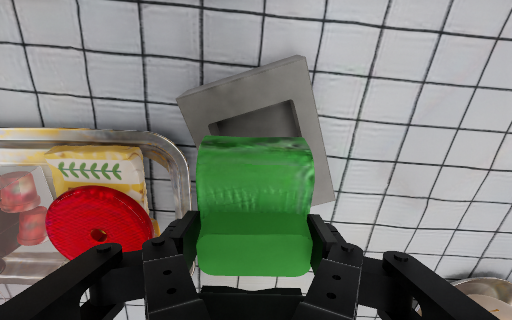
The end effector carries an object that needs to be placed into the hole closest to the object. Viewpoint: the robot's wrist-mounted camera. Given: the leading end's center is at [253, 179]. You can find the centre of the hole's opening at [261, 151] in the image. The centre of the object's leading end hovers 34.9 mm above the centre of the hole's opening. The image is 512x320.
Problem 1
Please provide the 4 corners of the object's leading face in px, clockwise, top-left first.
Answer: [203, 134], [304, 136], [296, 219], [208, 217]

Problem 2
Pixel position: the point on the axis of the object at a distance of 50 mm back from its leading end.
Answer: [252, 226]

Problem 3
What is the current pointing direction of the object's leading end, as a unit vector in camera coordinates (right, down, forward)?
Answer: [0.00, -0.40, 0.92]

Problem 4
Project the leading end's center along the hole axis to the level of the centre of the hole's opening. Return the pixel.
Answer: [253, 159]

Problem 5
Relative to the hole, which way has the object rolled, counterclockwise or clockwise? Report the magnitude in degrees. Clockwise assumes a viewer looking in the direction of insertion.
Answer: Clockwise, 18°

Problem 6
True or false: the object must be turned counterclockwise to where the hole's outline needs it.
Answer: True

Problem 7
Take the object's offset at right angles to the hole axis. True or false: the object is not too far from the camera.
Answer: False

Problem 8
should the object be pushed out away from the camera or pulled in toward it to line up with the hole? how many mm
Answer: pulled in toward the camera, 6.4 mm

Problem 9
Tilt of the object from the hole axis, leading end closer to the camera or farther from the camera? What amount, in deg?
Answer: Farther, 1°
